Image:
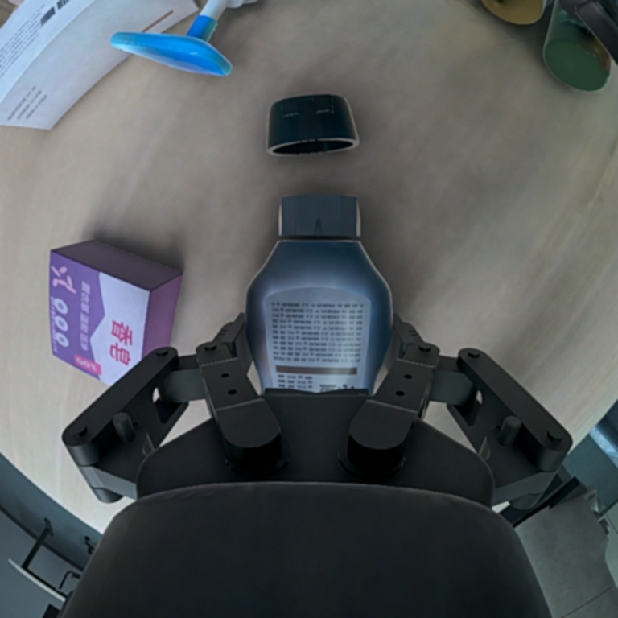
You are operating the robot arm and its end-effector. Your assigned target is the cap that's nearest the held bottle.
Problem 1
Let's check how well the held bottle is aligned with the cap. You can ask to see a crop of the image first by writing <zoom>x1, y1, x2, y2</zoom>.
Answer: <zoom>100, 70, 470, 440</zoom>
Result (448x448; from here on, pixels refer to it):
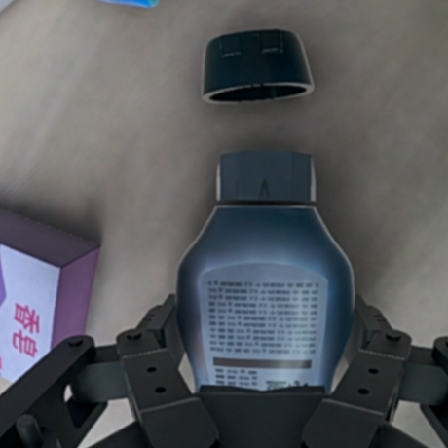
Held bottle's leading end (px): (265, 156)
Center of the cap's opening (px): (257, 93)
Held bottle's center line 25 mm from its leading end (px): (265, 225)
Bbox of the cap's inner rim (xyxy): [209, 84, 306, 102]
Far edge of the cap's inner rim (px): (258, 100)
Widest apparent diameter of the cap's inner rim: 98 px
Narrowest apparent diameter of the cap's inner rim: 15 px
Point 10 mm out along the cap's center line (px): (260, 120)
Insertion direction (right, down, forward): [-0.10, -0.93, -0.35]
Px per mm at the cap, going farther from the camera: 0.4
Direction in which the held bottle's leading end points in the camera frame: [0.00, -0.97, -0.23]
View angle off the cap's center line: 81 deg
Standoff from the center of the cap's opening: 23 mm
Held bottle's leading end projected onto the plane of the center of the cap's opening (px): (259, 93)
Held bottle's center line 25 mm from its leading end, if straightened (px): (272, 223)

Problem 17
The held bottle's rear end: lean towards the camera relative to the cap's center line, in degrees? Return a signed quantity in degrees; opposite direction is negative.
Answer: +8

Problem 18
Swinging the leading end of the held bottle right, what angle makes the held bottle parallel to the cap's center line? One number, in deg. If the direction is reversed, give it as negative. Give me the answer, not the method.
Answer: -6

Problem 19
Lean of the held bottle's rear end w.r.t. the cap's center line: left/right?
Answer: Left

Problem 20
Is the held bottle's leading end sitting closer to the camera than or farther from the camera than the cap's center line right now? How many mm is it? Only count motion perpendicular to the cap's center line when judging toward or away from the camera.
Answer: Unclear from this view: somewhere between 7 mm closer and 3 mm farther. I'd look again from closer, or from another side.

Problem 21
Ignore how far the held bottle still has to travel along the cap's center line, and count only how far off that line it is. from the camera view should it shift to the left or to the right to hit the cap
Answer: to the left

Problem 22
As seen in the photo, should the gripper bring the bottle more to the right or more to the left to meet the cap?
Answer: It should bring it more to the left.
